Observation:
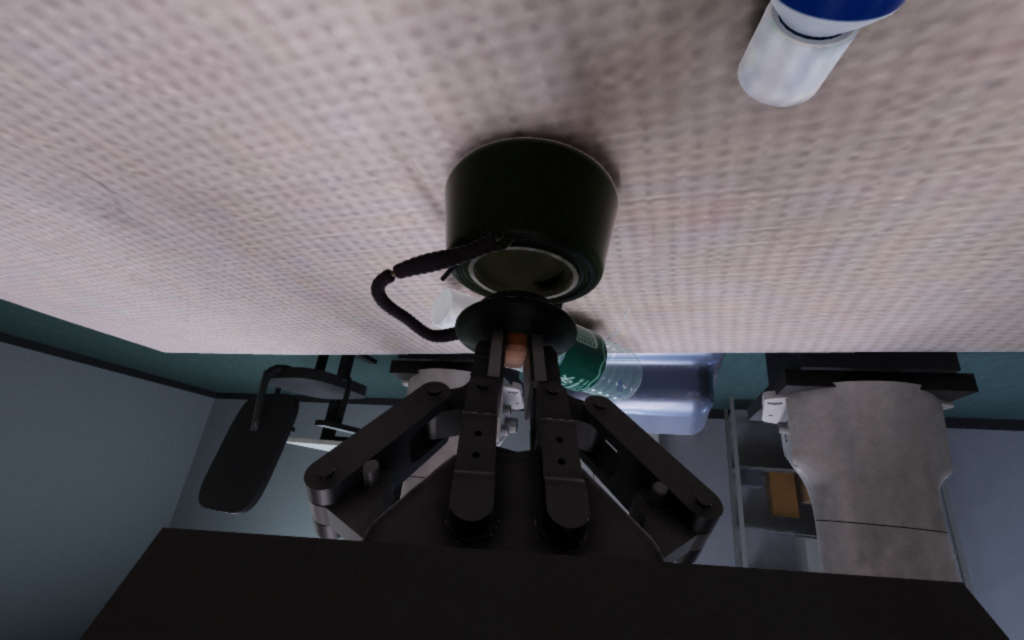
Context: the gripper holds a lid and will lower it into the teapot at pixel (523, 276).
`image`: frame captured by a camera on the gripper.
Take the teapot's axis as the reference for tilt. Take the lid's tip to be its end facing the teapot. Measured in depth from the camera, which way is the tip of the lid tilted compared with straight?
Away from the camera
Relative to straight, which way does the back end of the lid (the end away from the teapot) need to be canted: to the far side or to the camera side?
Far side
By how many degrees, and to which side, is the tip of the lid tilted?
2° to the left
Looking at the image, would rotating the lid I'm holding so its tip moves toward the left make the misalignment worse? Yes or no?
Yes
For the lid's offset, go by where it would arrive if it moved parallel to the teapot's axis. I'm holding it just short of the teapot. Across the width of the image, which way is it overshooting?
To the left.
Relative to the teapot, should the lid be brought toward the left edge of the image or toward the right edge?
It should be brought toward the right edge.
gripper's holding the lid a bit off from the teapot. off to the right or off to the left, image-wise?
to the left
